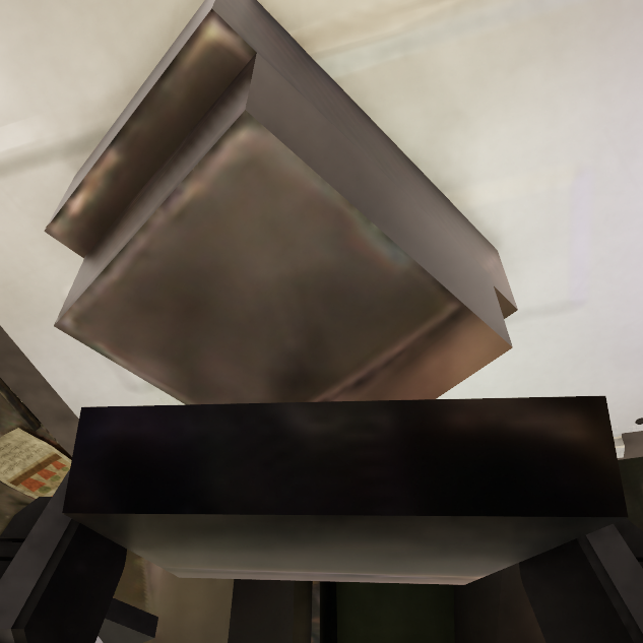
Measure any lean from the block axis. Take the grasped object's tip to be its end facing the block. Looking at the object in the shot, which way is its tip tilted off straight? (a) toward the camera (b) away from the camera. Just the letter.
a

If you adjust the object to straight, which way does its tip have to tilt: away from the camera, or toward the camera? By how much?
Away from the camera, 20 degrees

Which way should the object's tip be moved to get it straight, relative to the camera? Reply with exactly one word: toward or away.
away

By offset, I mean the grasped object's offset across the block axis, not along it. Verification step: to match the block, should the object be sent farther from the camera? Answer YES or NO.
YES

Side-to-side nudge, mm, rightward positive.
-8 mm

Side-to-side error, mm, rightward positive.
8 mm

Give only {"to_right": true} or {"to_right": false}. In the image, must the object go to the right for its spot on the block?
{"to_right": false}
